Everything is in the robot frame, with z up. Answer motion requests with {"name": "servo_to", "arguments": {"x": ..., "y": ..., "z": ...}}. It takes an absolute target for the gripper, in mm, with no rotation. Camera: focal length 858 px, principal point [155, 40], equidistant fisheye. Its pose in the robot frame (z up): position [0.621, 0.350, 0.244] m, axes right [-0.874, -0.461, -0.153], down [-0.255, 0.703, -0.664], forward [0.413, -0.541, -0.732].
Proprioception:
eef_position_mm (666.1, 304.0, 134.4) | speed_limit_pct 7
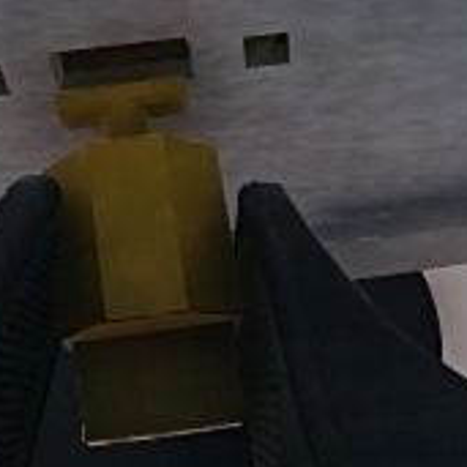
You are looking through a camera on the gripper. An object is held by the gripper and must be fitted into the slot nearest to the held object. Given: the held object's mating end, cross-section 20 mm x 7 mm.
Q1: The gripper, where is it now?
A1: (666.1, 304.0, 134.4)
